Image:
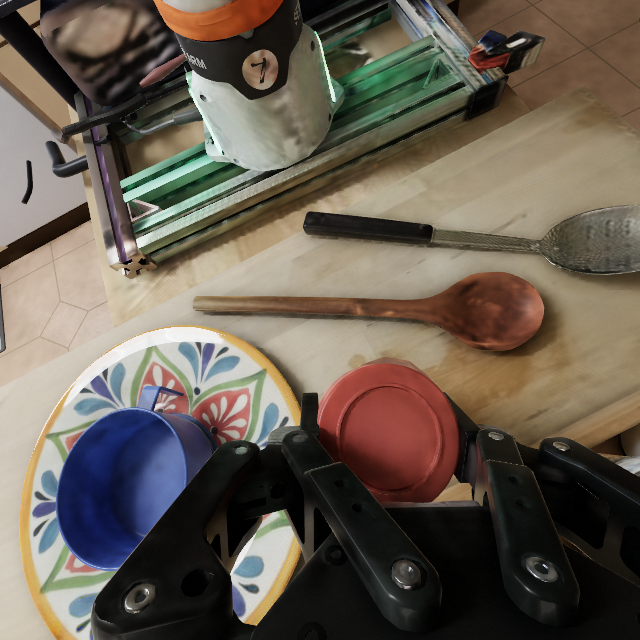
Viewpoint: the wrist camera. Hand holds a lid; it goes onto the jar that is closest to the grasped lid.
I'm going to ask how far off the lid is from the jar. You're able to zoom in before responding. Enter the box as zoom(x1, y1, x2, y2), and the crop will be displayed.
zoom(260, 300, 540, 580)
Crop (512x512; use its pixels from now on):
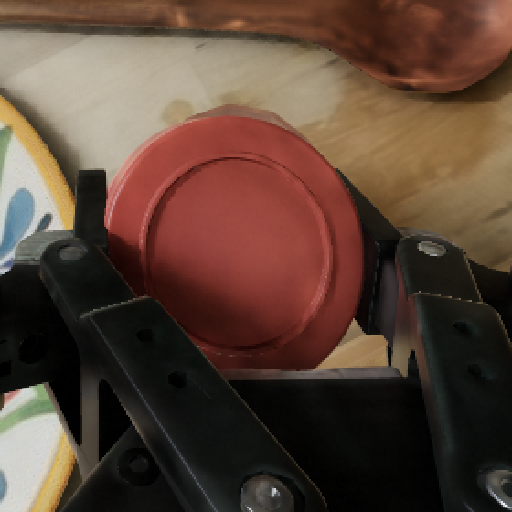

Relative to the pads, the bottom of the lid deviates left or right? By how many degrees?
Right, 1 degree

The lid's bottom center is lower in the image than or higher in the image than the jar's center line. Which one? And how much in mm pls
Lower, 14 mm

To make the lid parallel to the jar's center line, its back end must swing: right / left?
Left

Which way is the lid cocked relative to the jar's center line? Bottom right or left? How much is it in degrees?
Left, 13 degrees

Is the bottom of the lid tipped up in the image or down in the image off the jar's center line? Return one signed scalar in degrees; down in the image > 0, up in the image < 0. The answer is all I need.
-7

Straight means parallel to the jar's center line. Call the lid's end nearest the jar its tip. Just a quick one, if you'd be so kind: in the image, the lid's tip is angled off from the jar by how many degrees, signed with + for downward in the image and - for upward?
-7°

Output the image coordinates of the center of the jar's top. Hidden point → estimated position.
[236, 190]

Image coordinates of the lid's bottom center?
[217, 238]

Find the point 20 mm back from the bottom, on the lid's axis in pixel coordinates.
[237, 249]

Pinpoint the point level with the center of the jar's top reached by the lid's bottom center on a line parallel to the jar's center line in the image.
[221, 240]

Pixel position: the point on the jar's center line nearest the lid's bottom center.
[235, 179]
